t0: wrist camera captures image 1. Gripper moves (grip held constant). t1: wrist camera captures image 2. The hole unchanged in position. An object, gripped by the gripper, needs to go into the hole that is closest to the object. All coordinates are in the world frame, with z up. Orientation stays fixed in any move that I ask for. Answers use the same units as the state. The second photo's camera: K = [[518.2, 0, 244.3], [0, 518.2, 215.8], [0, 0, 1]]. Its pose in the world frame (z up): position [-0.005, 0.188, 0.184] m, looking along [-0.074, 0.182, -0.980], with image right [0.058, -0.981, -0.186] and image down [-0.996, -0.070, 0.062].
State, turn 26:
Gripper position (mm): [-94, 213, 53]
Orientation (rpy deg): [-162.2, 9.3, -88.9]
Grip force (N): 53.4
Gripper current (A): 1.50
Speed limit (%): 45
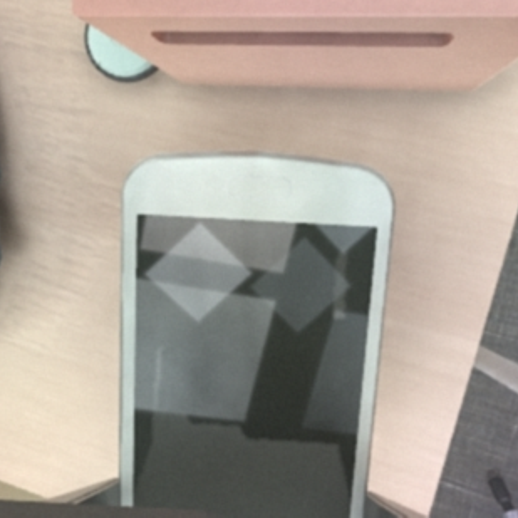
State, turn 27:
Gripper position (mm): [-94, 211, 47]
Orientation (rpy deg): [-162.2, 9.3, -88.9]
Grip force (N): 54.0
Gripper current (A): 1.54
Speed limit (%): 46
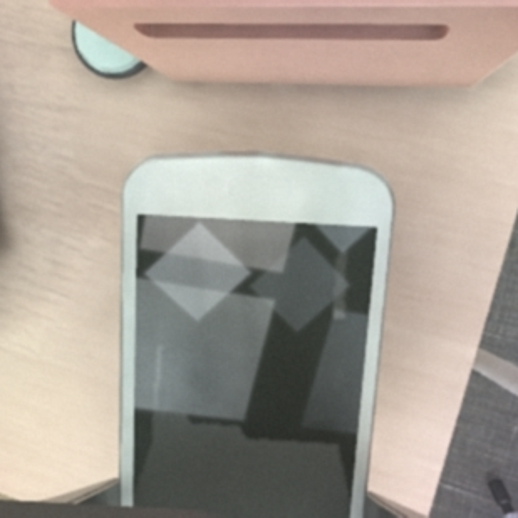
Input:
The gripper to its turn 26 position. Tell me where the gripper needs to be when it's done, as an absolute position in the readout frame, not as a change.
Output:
[-94, 213, 53]
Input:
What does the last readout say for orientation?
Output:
[-162.2, 9.3, -88.9]
